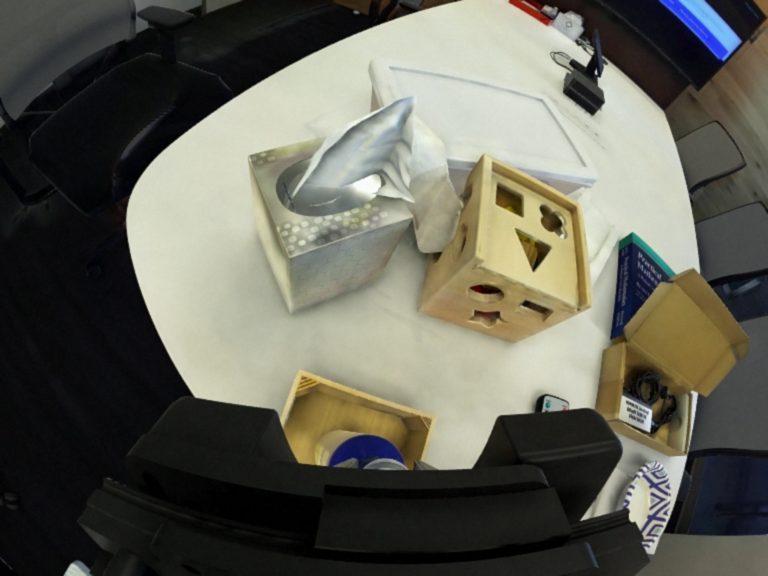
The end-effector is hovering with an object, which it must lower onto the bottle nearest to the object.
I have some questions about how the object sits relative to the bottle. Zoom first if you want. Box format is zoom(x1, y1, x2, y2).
zoom(320, 440, 420, 540)
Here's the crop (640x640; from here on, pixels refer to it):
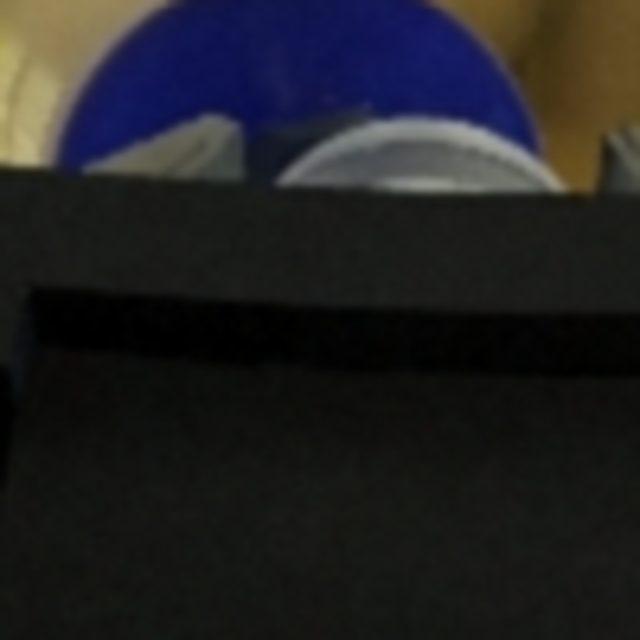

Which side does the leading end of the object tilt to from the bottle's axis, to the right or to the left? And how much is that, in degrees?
Right, 15°

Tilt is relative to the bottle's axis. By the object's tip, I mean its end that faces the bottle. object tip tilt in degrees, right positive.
15
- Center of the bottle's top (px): [364, 250]
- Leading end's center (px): [418, 289]
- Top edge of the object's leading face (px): [418, 117]
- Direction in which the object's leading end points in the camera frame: [0.00, 0.40, 0.92]
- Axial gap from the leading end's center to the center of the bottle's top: 18 mm
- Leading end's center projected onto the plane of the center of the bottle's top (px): [366, 256]
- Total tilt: 15°
